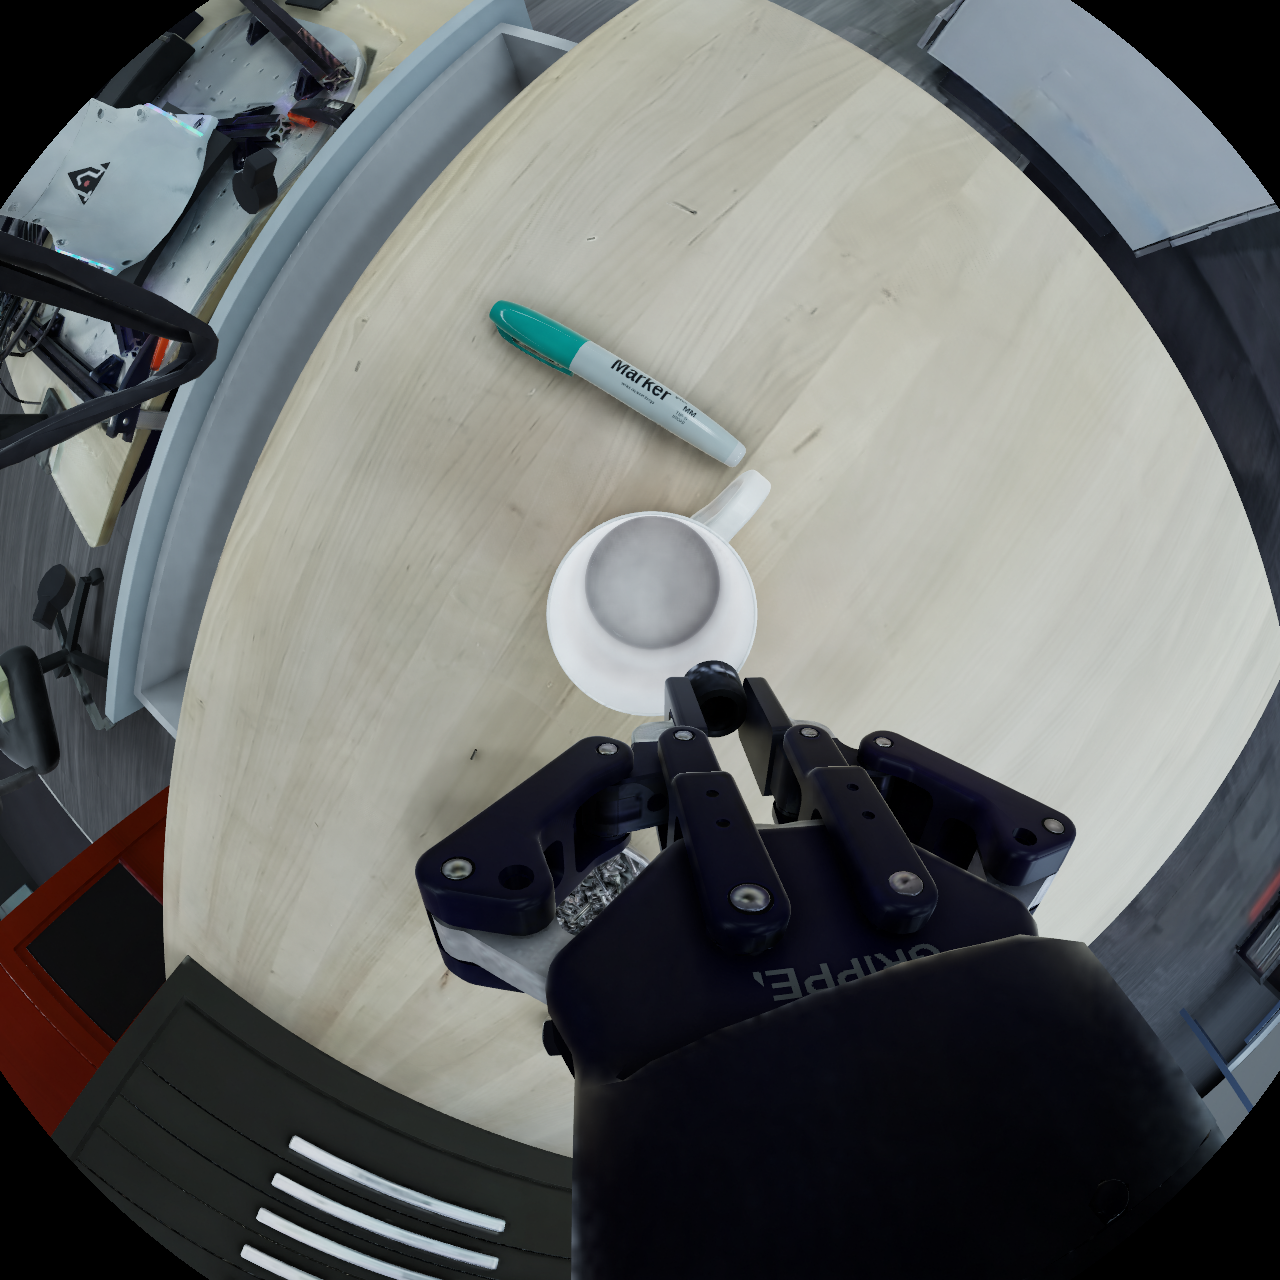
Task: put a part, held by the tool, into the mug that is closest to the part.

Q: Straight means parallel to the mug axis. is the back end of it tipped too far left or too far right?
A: right
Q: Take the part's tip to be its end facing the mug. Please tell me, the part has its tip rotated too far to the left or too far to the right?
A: Too far to the left.
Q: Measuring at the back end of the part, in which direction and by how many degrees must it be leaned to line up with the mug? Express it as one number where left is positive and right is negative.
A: +2°
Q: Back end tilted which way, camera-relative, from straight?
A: Away from the camera.
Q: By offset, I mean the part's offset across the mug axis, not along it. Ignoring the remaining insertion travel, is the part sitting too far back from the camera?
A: Yes.
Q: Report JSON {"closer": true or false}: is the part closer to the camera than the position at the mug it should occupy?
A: {"closer": false}
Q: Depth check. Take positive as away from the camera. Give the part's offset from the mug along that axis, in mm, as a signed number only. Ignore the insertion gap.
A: +25
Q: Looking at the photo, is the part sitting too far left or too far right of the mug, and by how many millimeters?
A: Too far right, 16 mm
